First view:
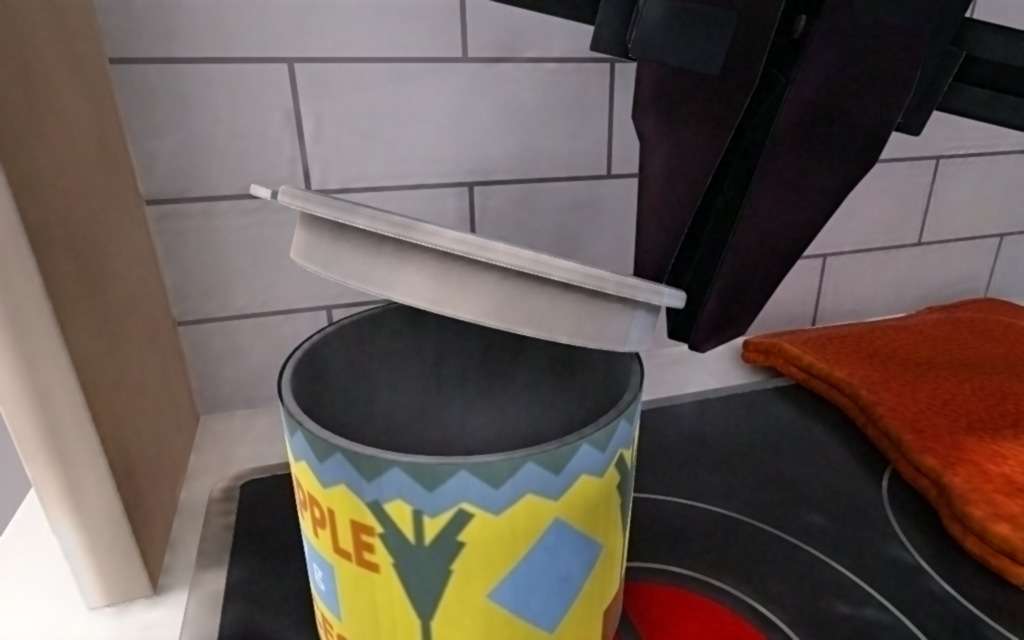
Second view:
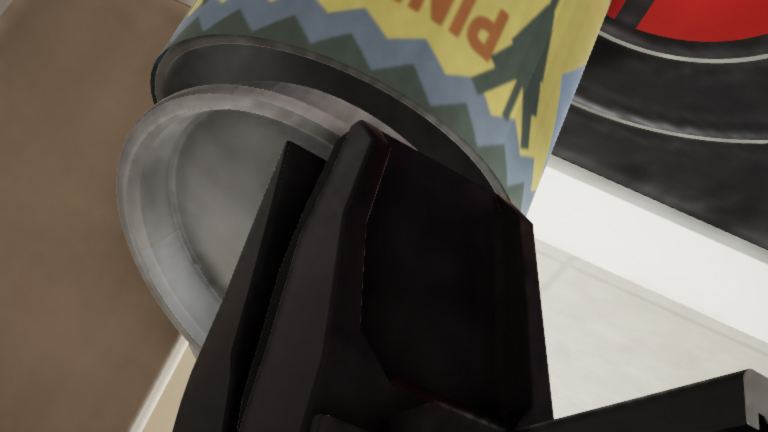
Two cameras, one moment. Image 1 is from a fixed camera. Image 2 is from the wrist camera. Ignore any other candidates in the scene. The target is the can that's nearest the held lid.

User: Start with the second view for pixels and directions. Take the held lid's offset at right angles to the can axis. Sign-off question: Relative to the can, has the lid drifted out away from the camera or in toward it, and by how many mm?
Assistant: In toward the camera, 1.4 mm
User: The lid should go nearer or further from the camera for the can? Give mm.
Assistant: Further, 1.4 mm.
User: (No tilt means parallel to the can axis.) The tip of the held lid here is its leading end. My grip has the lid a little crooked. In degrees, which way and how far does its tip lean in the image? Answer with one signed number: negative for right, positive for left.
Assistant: -13°
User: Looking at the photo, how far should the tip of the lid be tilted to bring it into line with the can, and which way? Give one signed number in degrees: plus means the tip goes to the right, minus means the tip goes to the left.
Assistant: -13°
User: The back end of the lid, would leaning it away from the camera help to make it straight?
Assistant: Yes
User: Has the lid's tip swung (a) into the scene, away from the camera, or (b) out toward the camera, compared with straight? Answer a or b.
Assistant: a
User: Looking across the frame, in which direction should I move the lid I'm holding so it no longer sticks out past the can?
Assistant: To the left.
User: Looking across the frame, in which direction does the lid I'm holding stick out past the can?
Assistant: To the right.
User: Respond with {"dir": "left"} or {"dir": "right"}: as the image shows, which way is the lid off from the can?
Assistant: {"dir": "right"}
